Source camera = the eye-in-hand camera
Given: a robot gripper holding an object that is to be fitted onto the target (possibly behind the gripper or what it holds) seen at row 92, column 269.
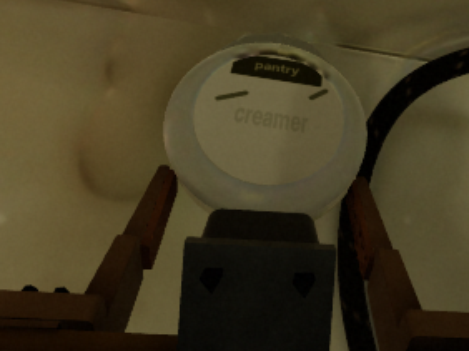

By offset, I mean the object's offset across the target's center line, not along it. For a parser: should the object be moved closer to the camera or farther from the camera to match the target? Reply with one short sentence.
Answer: It should be moved farther from the camera.

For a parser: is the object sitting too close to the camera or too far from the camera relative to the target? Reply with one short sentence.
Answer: It is too close to the camera.

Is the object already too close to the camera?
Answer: Yes

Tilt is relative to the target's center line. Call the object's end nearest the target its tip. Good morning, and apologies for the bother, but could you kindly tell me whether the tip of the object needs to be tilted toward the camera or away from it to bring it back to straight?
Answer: Away

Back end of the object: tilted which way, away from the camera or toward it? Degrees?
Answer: Away from the camera, 11°
